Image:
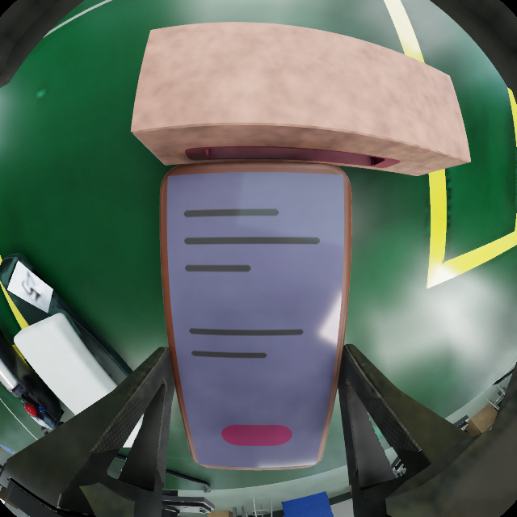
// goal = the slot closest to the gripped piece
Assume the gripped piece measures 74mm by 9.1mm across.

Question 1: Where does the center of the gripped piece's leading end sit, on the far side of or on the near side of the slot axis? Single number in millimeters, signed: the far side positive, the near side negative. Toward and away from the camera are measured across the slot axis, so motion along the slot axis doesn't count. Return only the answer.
-9.4
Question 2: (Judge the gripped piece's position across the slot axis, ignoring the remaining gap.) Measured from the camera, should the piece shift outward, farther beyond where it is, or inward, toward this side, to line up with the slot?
Outward
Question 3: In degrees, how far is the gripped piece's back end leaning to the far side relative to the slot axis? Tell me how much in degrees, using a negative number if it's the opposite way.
0
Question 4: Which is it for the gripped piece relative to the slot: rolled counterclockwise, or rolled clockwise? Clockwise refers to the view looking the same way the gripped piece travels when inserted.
Counterclockwise
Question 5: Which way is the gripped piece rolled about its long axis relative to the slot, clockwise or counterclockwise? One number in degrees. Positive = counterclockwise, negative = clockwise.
6
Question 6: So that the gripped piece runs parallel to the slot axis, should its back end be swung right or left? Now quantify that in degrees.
Right, 1 degree
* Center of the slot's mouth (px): (301, 154)
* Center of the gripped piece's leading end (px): (255, 162)
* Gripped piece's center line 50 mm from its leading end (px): (255, 292)
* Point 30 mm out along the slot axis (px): (304, 224)
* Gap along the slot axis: 5.9 mm
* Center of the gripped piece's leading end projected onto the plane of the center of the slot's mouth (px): (255, 148)
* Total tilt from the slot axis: 1 degree
